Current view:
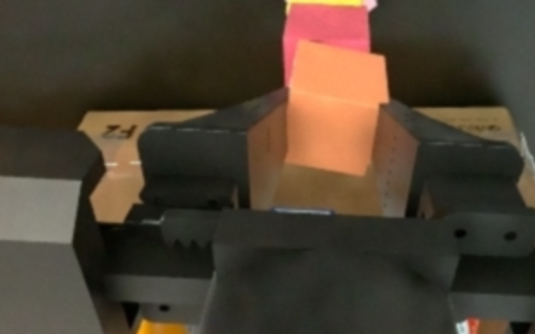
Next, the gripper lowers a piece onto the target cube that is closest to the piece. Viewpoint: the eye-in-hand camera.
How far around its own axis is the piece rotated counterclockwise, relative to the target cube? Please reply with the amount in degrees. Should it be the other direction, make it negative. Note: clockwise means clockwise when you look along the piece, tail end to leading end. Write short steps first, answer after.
Across its leading end, its midline runs from [291, 73] to [373, 89]
Matched to the target cube, that would run from [290, 79] to [374, 83]
So it's rolled about 11° clockwise
Answer: -11
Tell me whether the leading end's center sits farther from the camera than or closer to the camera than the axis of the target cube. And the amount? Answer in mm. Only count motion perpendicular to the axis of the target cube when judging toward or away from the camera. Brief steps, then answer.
Leading end at [332, 81], target cube at [325, 78]
Gap along the axis ≈ 2.1 mm
Pushed straight on, it lands at [332, 78]
Its miss has a component of 0.4 px closer to the camera
Scale that way ≈ 1.96 px/mm
Offset = 0.4 / 1.96 = 0.2 mm
Answer: 0.2 mm closer
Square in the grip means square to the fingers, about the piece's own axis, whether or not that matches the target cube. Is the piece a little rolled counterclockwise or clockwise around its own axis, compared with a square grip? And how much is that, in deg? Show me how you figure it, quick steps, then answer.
Across its leading end, its midline runs from [291, 73] to [373, 89]
Square in the fingers, that would run from [290, 78] to [374, 83]
So it's rolled about 10° clockwise
Answer: 10° clockwise
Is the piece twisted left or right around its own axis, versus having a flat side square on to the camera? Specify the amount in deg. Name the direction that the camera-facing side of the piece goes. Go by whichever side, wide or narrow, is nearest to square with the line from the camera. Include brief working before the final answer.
Across its leading end, its midline runs from [291, 73] to [373, 89]
Square to the camera, that would run from [290, 79] to [374, 83]
So it's rolled about 11° right
Answer: 11° right
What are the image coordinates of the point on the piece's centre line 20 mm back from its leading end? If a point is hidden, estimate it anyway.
[331, 111]
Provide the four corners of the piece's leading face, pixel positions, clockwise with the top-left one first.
[298, 37], [384, 55], [362, 120], [284, 105]
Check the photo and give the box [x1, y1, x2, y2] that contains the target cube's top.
[282, 38, 370, 114]
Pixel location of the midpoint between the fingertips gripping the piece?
[335, 97]
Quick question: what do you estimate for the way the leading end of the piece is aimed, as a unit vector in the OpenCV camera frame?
[0.03, -0.65, 0.76]
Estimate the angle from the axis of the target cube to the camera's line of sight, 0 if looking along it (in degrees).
34
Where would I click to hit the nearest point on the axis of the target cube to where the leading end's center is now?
[325, 81]
